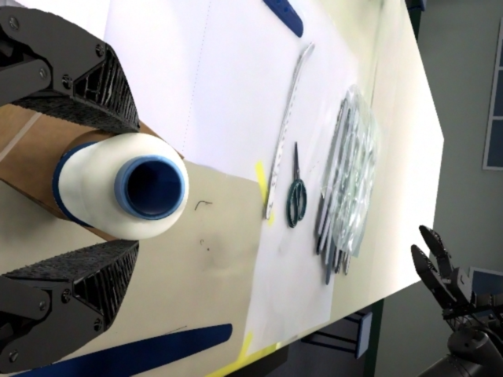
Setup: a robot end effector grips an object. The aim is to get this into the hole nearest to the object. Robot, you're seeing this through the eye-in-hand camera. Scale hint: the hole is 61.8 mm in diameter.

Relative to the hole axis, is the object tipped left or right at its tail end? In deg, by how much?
3° right
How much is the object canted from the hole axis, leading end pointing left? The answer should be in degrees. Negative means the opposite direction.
+3
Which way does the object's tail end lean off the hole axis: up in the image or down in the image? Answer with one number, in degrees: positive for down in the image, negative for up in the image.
-13
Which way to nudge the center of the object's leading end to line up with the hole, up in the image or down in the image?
Up
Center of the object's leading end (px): (99, 184)
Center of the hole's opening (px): (105, 171)
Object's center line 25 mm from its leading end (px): (108, 185)
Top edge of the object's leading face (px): (92, 142)
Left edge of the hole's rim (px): (58, 176)
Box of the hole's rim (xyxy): [58, 129, 146, 211]
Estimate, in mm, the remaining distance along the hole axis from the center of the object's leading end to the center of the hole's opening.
Hard to tell from this far: about 17 to 49 mm. A closer look would settle it.
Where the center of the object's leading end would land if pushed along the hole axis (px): (93, 176)
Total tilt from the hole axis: 14°
